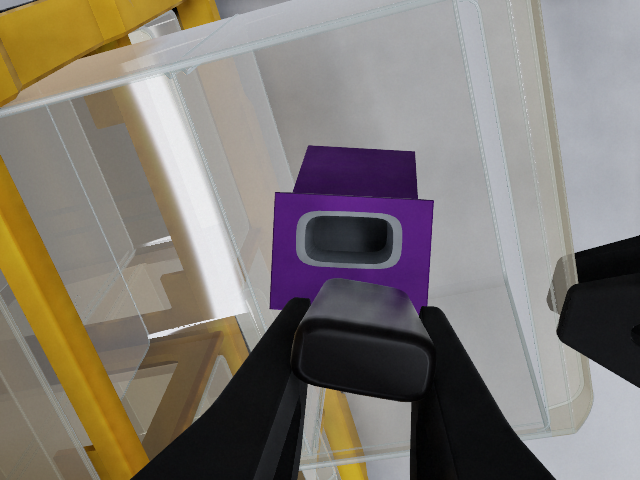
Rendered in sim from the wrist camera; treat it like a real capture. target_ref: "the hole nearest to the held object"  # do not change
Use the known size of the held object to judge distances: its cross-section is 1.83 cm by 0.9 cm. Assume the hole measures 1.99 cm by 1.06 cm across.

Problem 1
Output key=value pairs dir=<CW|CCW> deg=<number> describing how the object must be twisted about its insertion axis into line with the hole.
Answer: dir=CCW deg=7
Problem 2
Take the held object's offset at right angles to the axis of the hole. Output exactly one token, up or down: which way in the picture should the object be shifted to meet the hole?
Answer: up
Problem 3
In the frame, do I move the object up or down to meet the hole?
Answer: up
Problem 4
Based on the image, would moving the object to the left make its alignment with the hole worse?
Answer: No
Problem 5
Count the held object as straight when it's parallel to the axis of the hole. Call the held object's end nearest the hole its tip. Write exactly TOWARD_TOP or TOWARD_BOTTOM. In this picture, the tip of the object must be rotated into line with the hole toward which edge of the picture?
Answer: TOWARD_TOP
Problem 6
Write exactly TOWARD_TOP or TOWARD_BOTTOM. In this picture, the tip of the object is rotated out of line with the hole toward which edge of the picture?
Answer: TOWARD_BOTTOM
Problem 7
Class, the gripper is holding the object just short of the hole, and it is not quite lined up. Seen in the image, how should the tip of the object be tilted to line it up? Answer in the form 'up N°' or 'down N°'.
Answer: up 2°
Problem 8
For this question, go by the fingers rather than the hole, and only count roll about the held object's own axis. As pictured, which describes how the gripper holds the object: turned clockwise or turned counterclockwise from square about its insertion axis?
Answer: It's held turned clockwise from square.
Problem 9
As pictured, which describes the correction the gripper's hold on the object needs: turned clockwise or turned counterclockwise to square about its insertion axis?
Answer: It needs to be turned counterclockwise.
